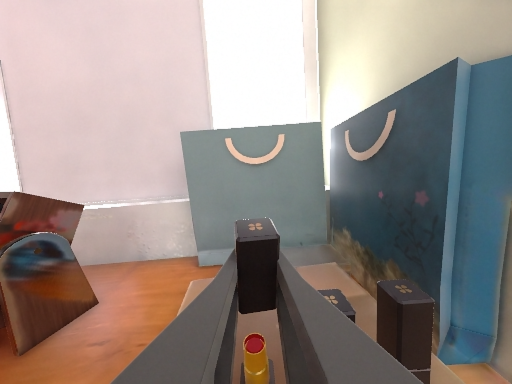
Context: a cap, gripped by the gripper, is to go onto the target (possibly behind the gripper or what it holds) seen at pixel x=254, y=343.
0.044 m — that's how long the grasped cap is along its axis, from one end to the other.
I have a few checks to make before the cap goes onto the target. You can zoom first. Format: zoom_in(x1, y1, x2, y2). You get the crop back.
zoom_in(170, 204, 350, 384)
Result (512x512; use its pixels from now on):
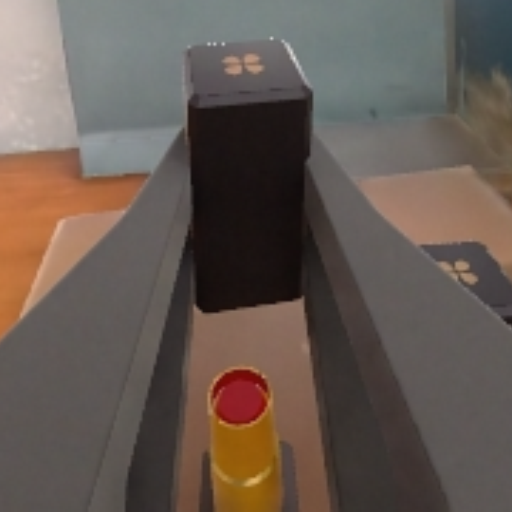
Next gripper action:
Tilt the cap's tail end 3° left and 11° farther from the camera, pivoting on its leading end. Move the cap 3 mm left and 2 mm closer to the camera. Then push it straight on.
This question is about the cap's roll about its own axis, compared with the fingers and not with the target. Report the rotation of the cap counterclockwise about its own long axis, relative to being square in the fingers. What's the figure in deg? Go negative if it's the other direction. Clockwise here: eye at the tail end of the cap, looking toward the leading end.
8
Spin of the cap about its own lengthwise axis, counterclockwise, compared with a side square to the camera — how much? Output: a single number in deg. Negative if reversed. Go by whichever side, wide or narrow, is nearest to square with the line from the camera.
8
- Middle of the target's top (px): (239, 395)
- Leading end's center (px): (244, 259)
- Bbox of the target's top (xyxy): [207, 366, 271, 428]
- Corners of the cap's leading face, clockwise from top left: (190, 226), (282, 214), (308, 298), (196, 315)
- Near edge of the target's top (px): (242, 428)
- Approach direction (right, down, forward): [0.07, 0.99, 0.12]
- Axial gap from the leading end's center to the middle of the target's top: 29 mm
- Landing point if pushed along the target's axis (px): (254, 385)
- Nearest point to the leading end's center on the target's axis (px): (228, 267)
